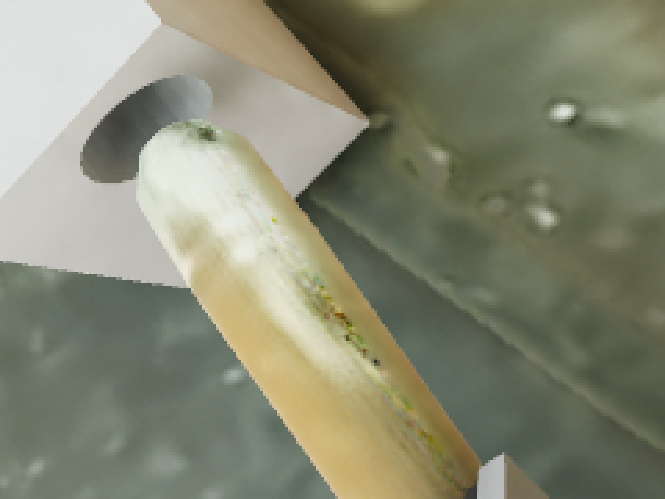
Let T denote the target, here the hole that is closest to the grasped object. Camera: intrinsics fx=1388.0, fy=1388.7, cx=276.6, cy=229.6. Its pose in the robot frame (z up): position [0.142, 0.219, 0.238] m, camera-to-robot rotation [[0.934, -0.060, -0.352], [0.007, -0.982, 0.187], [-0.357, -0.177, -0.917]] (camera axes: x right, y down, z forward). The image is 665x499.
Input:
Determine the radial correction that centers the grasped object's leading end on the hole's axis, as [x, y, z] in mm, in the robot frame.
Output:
[-1.7, -1.4, -1.6]

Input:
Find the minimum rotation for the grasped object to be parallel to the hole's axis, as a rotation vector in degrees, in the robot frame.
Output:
[1, 1, 3]

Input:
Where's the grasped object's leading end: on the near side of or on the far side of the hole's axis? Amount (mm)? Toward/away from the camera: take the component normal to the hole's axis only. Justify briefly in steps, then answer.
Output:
Leading end at [173, 142], hole at [147, 131]
Gap along the axis ≈ 5.3 mm
Pushed straight in, it lands at [153, 118]
Its miss has a component of 6.2 px to the near side
Scale that way ≈ 3.18 px/mm
Offset = 6.2 / 3.18 = 1.9 mm
Final answer: Near side, 1.9 mm

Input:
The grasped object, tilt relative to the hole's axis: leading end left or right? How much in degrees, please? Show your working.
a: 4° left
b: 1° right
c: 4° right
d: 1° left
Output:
Leading end at [173, 142]
50 mm back along its center line: [362, 414]
If it were straight, that would be at [382, 401]
The difference has a component of 23.9 px left
At about 7.44 px/mm, that's 23.9 / 7.44 = 3.2 mm
Its tail end leans asin(3.2 / 50) = 4° that way, so its leading end points right
Final answer: c
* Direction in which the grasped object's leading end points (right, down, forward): [-0.54, -0.75, 0.38]
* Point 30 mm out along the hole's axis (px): [264, 276]
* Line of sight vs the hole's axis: 62°
